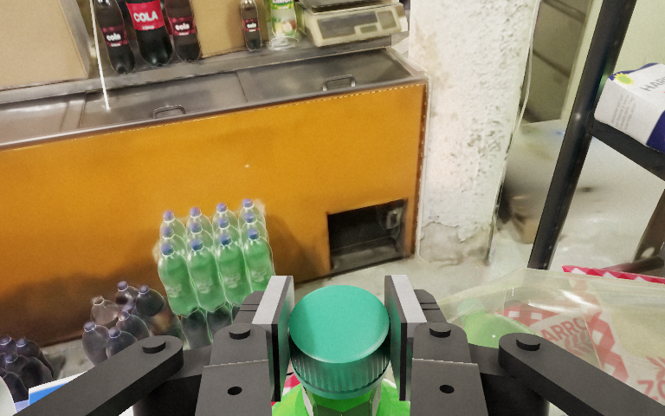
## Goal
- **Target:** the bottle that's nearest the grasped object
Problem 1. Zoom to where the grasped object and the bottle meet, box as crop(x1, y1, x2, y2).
crop(250, 276, 390, 416)
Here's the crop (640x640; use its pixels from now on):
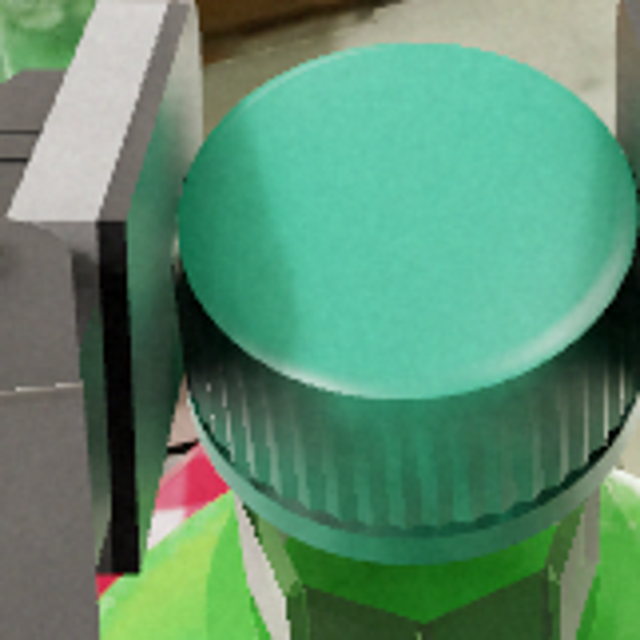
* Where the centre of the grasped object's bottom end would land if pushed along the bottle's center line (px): [421, 450]
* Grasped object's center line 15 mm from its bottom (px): [407, 212]
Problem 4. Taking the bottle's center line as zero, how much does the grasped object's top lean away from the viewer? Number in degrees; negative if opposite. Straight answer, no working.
0
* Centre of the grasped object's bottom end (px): [415, 358]
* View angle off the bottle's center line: 34°
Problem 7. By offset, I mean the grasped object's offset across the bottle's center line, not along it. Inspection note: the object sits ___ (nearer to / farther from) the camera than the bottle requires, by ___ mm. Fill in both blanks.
Farther from, 2 mm
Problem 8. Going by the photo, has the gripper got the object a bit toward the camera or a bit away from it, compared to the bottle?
A bit away from the camera, 2 mm.
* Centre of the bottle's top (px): [417, 469]
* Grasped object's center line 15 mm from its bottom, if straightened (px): [406, 212]
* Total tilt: 0°
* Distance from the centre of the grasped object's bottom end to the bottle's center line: 0.2 cm
